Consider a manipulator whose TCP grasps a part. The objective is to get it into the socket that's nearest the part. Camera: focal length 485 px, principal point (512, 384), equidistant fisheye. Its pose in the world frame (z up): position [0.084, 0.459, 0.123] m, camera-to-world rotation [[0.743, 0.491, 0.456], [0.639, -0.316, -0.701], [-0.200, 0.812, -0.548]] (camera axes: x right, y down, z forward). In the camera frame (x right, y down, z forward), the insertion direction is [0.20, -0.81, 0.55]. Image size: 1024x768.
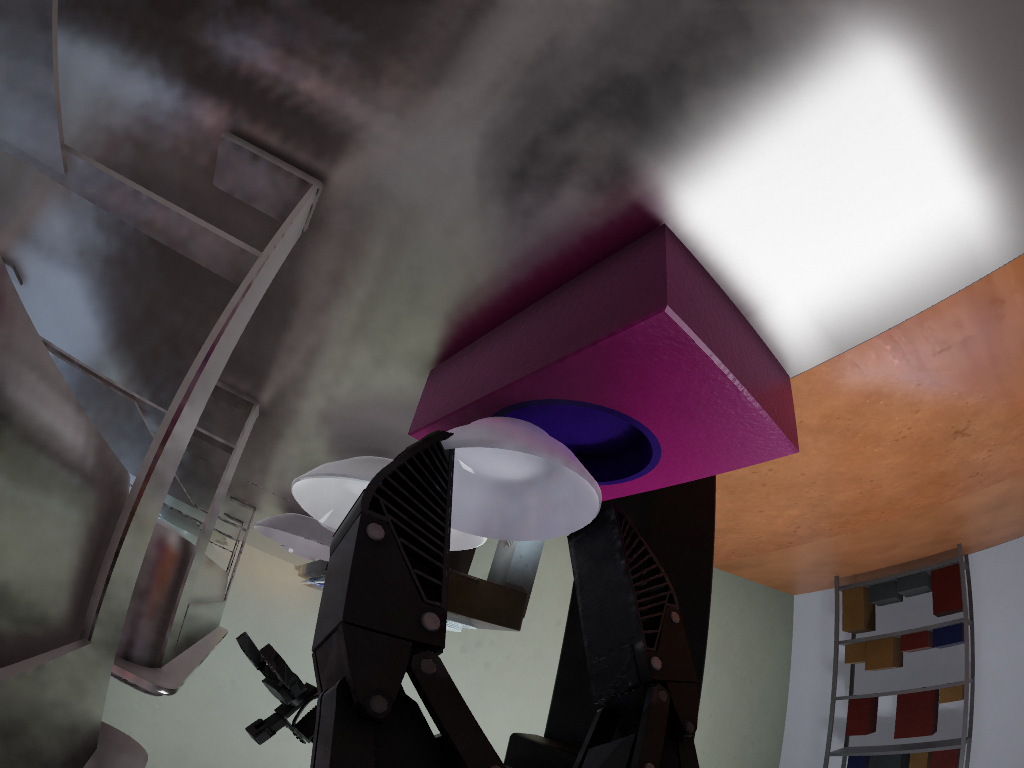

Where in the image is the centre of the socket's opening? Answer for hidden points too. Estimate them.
(572, 448)
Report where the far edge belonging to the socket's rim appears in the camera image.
(561, 479)
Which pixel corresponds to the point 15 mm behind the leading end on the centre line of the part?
(501, 480)
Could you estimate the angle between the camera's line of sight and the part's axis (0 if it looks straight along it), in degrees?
57
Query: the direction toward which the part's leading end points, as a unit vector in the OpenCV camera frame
[0.11, -0.75, 0.65]
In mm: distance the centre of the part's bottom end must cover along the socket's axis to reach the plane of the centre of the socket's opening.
7 mm
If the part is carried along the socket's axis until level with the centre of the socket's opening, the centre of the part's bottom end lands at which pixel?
(510, 428)
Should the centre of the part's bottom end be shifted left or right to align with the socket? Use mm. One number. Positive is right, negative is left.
25
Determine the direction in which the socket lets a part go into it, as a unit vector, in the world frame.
[0.00, 0.00, -1.00]
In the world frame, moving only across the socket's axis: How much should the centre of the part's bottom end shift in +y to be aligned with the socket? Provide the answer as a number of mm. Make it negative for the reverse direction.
10
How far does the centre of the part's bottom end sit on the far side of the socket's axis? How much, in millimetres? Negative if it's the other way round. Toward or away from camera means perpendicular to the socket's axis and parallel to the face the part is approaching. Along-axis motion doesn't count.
-7
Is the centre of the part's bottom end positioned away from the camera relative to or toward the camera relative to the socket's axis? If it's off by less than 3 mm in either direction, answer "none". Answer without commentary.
toward
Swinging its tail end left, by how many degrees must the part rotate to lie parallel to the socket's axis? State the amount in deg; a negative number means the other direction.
5
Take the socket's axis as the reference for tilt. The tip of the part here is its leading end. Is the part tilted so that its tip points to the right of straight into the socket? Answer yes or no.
no
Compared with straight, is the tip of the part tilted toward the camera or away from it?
The tip is tilted 7° away from the camera.
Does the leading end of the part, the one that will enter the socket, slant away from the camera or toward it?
away
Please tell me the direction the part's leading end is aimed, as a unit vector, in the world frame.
[0.01, -0.15, -0.99]
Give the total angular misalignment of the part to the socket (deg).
8
